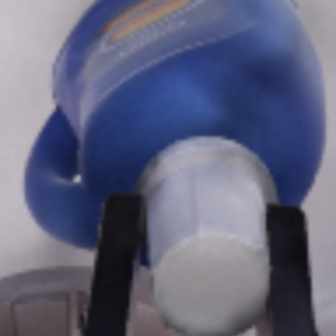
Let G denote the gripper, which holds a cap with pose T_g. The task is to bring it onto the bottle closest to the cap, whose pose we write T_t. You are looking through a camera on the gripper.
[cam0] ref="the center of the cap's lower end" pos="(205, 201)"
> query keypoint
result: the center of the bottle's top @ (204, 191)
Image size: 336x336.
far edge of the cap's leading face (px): (215, 263)
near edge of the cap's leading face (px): (194, 135)
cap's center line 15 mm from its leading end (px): (209, 253)
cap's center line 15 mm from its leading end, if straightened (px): (211, 245)
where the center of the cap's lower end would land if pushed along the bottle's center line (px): (203, 193)
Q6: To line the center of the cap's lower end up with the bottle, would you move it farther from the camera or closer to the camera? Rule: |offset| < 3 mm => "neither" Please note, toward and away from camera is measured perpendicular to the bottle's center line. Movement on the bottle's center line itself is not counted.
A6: neither
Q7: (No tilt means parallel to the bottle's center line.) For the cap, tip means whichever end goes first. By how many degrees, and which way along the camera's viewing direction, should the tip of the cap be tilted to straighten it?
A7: 5° away from the camera
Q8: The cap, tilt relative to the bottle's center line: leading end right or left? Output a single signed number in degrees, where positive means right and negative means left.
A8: +2
